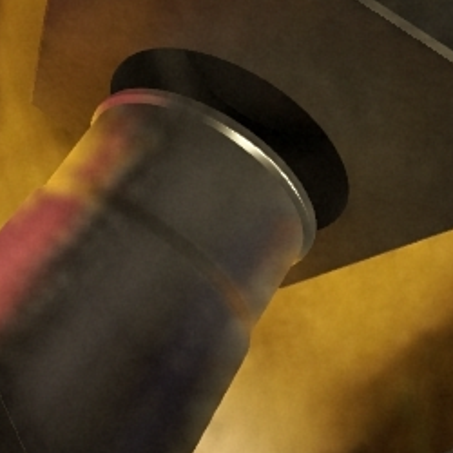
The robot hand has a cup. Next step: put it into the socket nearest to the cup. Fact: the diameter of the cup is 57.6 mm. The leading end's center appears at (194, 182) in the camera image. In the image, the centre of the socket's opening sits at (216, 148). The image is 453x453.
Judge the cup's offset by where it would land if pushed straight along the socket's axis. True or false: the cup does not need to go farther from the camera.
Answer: True

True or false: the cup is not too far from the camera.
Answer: False

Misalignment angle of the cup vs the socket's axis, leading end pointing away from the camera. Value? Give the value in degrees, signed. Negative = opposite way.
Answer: 2

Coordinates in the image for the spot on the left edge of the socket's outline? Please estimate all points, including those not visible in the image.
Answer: (111, 80)

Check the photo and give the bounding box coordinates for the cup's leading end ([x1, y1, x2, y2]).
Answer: [94, 88, 316, 263]

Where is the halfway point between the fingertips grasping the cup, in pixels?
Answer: (16, 392)

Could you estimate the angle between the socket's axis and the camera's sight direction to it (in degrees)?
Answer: 58°

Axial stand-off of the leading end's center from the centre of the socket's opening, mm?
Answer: 9.6 mm

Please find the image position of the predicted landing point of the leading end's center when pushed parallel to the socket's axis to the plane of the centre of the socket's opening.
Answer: (213, 153)

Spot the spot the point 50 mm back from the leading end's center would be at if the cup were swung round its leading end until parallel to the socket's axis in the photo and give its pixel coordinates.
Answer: (69, 368)
